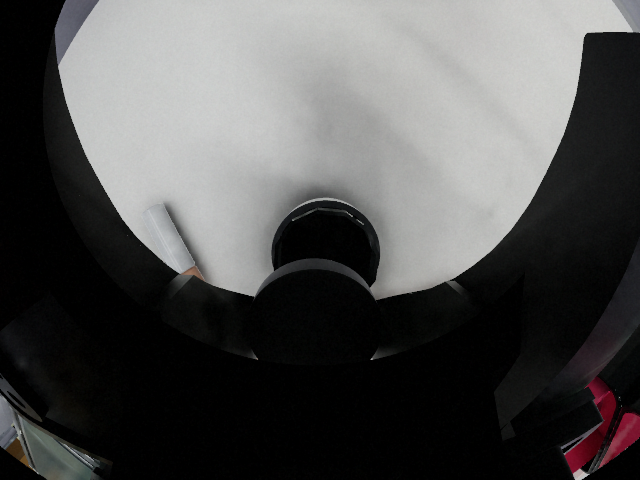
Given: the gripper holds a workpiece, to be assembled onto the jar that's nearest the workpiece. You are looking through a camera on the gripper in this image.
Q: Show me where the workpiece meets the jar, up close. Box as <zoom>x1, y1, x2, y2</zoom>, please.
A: <zoom>170, 160, 490, 480</zoom>
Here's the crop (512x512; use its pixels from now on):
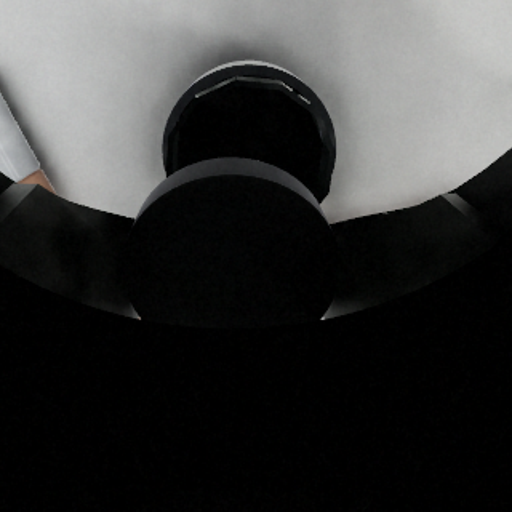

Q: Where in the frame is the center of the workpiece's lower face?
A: (231, 251)

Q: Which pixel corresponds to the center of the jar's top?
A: (250, 165)

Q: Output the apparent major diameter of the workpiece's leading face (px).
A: 197 px

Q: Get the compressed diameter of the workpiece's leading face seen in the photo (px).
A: 171 px

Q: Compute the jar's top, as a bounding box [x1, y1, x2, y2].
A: [166, 81, 333, 241]

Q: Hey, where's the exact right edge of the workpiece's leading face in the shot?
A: (329, 248)

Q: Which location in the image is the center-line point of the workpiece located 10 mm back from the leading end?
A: (231, 273)

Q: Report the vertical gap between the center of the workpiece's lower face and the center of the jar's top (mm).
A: 7.6 mm

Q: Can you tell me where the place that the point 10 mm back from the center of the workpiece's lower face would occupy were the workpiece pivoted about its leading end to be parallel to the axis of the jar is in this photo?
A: (230, 272)

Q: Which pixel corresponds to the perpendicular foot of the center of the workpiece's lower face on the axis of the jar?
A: (251, 175)

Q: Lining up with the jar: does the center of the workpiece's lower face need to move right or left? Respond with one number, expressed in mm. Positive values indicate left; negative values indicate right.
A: -4.6

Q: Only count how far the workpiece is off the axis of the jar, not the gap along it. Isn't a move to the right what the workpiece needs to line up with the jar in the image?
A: Yes

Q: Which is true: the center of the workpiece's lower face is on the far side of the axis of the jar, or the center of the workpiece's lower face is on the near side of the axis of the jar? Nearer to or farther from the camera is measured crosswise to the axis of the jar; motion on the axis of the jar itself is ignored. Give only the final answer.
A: Far side

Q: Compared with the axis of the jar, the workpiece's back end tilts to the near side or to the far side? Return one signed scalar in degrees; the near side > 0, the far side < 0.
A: -1
